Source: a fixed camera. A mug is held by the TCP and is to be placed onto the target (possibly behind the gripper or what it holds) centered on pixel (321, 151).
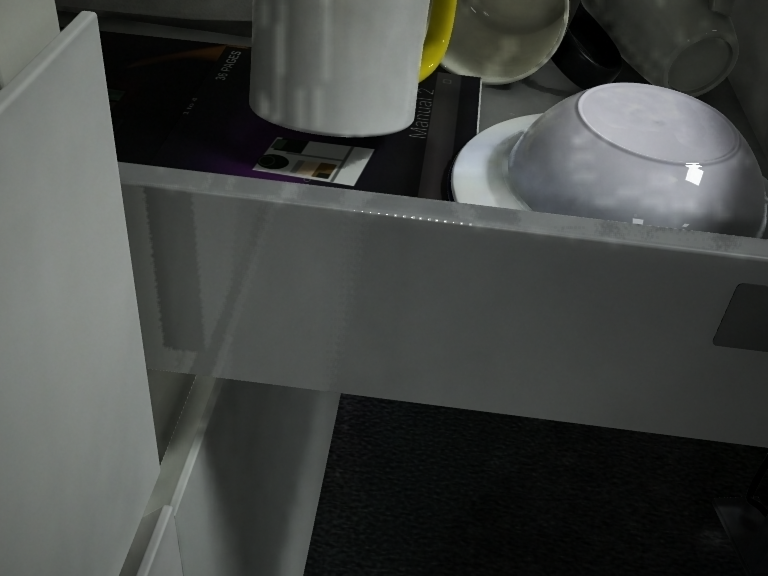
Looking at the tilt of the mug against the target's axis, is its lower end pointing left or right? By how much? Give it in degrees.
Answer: 3 deg left

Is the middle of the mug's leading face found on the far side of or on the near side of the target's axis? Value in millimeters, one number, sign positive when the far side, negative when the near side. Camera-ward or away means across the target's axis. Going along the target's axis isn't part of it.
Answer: +9.9

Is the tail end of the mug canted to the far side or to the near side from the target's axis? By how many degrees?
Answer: 12 deg to the far side

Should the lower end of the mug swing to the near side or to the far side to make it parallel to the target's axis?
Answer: far side
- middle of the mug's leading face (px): [332, 112]
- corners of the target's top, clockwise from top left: [225, 46], [483, 77], [467, 312], [86, 260]
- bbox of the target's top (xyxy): [86, 46, 483, 312]
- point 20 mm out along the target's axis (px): [322, 115]
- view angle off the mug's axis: 74 deg
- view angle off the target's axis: 59 deg
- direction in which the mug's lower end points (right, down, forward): [-0.11, 0.88, 0.46]
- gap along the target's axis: 16.5 mm
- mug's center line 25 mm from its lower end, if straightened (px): [333, 64]
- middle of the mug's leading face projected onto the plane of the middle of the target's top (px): [331, 142]
